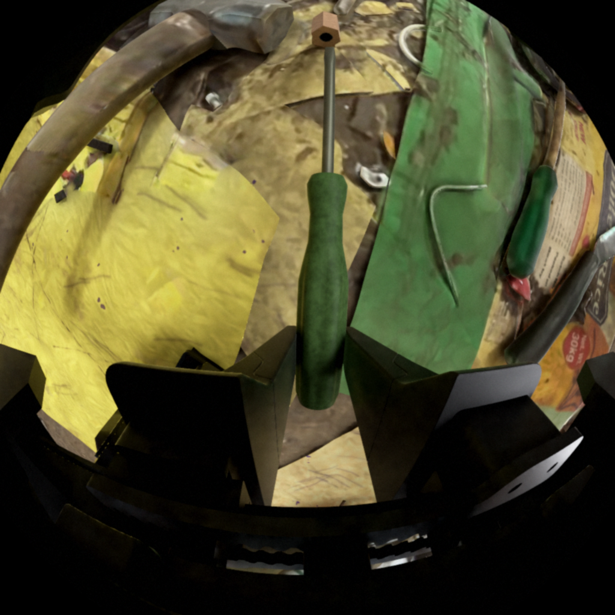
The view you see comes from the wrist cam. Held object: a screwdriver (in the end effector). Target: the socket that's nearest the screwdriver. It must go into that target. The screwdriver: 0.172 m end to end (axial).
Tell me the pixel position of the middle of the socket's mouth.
[326, 37]
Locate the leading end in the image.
[329, 47]
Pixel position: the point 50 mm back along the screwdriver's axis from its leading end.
[328, 127]
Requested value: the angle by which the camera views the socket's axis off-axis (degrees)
24°
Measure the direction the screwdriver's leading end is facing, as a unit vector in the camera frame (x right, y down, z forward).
[0.04, -0.97, -0.24]
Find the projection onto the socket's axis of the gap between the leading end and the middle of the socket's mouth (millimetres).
22 mm
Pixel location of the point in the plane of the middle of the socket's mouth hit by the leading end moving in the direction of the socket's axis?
[329, 32]
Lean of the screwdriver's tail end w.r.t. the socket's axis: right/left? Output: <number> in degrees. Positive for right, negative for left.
-1
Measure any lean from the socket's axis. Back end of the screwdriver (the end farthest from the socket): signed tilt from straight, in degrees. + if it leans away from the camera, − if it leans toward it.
18°
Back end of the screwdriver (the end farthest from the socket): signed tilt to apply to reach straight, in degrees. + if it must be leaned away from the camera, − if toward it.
-18°
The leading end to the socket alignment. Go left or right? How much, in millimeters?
left, 2 mm
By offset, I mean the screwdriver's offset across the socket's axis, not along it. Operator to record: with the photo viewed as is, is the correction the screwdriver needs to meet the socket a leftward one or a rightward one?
Leftward
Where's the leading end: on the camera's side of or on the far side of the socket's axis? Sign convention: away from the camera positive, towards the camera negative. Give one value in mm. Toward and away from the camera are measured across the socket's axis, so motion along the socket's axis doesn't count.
-4
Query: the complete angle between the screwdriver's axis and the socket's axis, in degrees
18°
